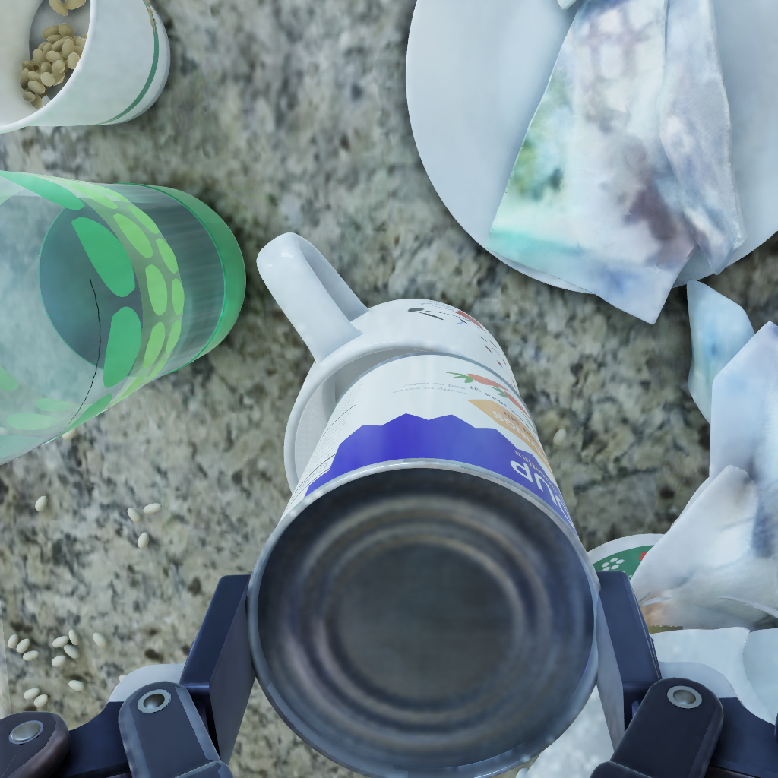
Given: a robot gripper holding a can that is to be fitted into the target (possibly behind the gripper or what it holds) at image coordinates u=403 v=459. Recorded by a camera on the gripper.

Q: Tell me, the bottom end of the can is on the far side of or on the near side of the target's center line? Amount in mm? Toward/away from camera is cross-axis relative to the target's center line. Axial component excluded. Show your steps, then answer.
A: Leading end at x=429, y=457, target at x=403, y=459
Gap along the axis ≈ 13.7 mm
Pushed straight in, it lands at x=430, y=446
Its miss has a component of 16.3 px to the near side
Scale that way ≈ 2.63 px/mm
Offset = 16.3 / 2.63 = 6.2 mm
=> near side, 6.2 mm

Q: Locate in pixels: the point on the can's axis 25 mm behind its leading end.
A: x=428, y=483

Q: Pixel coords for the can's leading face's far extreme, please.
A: x=418, y=557

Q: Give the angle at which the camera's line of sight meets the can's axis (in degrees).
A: 19°

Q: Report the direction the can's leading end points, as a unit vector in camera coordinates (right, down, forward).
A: [0.06, -0.24, 0.97]

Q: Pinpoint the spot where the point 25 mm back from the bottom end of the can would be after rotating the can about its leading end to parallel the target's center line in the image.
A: x=428, y=482
